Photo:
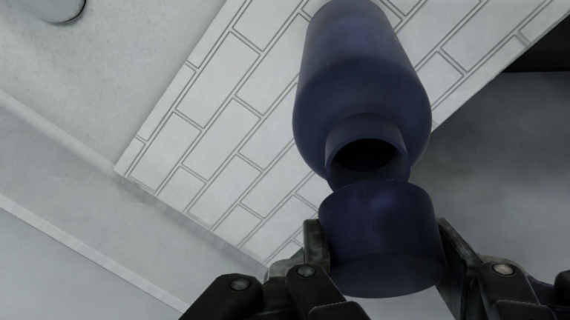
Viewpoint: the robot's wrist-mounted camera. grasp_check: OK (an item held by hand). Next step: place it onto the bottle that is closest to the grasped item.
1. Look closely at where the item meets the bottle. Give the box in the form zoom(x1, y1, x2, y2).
zoom(260, 80, 470, 290)
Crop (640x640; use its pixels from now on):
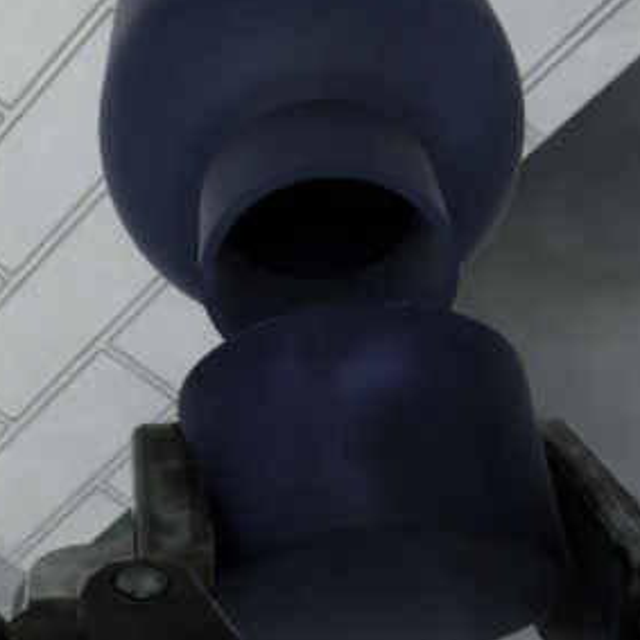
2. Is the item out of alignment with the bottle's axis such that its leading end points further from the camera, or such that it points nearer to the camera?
Nearer
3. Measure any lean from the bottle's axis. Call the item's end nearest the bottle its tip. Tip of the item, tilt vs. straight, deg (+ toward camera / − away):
24°
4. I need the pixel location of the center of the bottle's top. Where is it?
(328, 278)
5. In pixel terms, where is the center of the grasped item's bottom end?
(346, 392)
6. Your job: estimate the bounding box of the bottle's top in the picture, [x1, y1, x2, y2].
[201, 165, 459, 380]
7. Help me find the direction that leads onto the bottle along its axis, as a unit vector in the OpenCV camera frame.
[0.08, -0.51, 0.86]
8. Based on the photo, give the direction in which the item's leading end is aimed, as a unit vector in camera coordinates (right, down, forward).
[-0.01, -0.80, 0.59]
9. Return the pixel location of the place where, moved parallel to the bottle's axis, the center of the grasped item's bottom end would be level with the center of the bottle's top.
(329, 276)
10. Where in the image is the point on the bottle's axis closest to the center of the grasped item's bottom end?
(345, 394)
